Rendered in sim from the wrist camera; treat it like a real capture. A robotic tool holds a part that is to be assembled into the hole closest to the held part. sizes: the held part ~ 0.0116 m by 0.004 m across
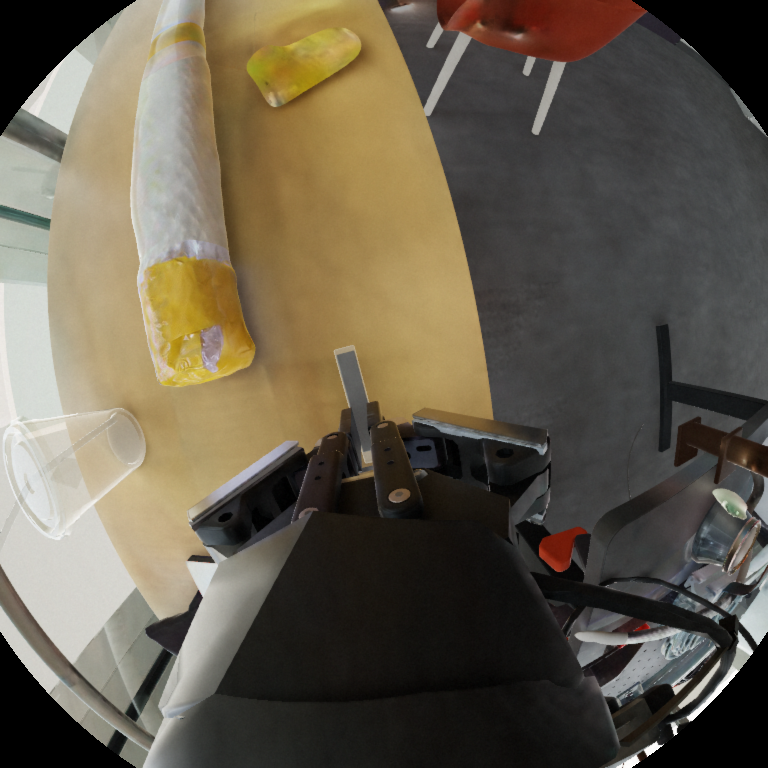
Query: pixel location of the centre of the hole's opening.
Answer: [370, 468]

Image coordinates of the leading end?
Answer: [374, 460]

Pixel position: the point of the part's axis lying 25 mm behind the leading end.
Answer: [363, 422]

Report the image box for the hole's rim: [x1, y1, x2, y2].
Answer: [358, 462, 382, 473]

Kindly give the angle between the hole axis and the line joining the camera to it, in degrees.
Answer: 68

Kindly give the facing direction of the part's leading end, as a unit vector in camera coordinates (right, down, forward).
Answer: [0.24, 0.96, 0.17]

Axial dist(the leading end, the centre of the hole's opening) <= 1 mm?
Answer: no

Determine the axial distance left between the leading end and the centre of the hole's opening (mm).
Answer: 3.6

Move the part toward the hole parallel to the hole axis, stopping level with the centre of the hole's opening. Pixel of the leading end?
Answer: [376, 466]

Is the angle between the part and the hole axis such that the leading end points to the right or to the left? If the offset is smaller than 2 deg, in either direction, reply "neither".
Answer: neither
